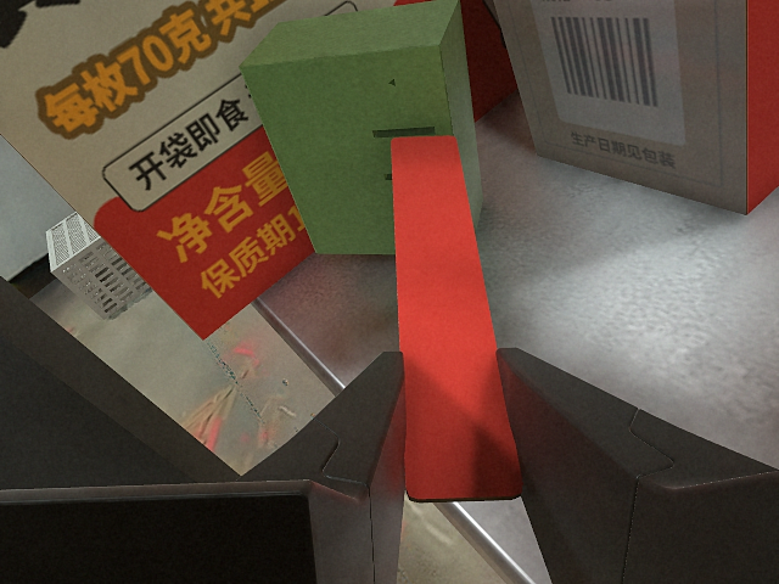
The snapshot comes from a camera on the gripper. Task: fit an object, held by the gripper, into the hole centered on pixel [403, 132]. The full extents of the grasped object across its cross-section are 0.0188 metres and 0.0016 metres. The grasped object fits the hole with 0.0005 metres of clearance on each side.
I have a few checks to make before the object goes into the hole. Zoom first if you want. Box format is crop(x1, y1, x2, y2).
crop(250, 60, 530, 340)
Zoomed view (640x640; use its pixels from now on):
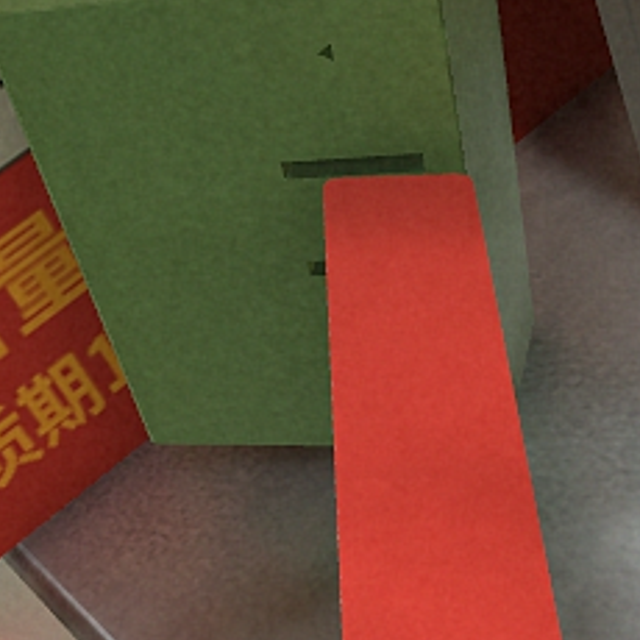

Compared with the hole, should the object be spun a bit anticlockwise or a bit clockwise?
anticlockwise

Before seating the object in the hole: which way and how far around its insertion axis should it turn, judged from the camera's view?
counterclockwise 11°

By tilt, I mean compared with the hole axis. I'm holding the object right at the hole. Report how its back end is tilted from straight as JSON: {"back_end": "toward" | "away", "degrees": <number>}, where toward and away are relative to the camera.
{"back_end": "toward", "degrees": 6}

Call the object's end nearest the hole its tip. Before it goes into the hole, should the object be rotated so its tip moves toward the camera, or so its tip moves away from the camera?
It should be rotated so its tip moves toward the camera.

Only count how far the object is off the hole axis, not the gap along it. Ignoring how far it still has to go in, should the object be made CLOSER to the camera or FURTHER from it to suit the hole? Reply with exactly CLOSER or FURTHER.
FURTHER

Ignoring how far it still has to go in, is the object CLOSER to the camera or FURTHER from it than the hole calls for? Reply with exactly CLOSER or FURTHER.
CLOSER
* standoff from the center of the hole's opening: 7.7 mm

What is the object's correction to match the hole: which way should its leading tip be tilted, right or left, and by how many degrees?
Right, 14 degrees

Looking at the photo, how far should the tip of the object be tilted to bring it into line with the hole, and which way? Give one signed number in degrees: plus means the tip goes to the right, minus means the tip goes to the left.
14°
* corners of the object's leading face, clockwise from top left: (324, 178), (470, 173), (469, 184), (324, 189)
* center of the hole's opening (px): (352, 166)
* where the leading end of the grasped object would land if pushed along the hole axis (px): (409, 149)
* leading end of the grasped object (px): (397, 181)
